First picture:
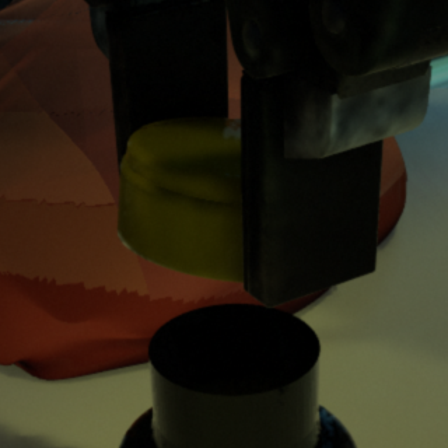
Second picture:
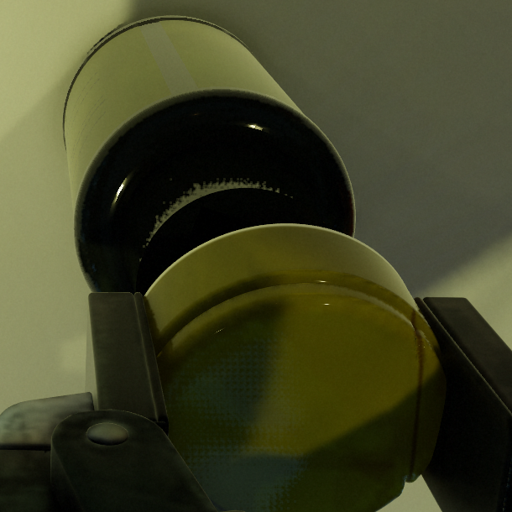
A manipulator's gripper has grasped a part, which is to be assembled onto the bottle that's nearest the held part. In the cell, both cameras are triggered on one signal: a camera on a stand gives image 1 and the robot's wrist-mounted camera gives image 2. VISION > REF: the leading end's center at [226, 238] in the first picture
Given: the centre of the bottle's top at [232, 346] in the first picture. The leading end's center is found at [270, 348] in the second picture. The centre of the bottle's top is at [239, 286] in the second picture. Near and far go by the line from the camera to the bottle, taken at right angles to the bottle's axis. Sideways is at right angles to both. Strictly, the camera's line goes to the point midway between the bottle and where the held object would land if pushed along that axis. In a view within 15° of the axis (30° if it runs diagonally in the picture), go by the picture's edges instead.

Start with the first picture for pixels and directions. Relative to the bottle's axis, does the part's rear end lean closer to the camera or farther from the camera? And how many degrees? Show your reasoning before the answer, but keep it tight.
If it were straight, the part would be seen about 63° from end-on
It's seen about 70° from end-on
Its rear end leans 70 - 63 = 7° farther from the camera, so its leading end points closer to the camera
Answer: farther, 7°
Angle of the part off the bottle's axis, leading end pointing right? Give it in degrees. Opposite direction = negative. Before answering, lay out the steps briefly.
Leading end at [226, 238]
10 mm back along its center line: [234, 185]
If it were straight, that would be at [225, 187]
The difference has a component of 9.2 px right
At about 5.79 px/mm, that's 9.2 / 5.79 = 1.6 mm
Its rear end leans asin(1.6 / 10) = 9° that way, so its leading end points left
Answer: -9
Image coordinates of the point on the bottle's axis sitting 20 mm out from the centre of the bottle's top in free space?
[230, 254]
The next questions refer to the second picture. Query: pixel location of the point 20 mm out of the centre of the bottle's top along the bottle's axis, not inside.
[263, 340]
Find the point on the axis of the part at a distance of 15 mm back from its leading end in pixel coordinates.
[291, 418]
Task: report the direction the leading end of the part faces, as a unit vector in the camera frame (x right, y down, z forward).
[-0.01, -0.49, 0.87]
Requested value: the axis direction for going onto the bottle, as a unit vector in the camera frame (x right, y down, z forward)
[0.00, -0.32, 0.95]
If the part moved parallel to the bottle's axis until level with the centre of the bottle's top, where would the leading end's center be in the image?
[242, 284]
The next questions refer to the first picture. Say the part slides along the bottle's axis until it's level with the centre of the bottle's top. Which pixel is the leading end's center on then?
[229, 346]
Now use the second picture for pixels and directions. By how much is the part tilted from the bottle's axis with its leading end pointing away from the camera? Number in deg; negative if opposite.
-10
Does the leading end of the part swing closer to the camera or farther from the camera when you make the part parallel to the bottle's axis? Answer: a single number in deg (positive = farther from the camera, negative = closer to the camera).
10
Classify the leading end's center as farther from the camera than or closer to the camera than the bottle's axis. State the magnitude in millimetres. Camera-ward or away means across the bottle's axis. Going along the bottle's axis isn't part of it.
closer, 0.2 mm
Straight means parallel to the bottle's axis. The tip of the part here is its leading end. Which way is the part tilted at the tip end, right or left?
Right
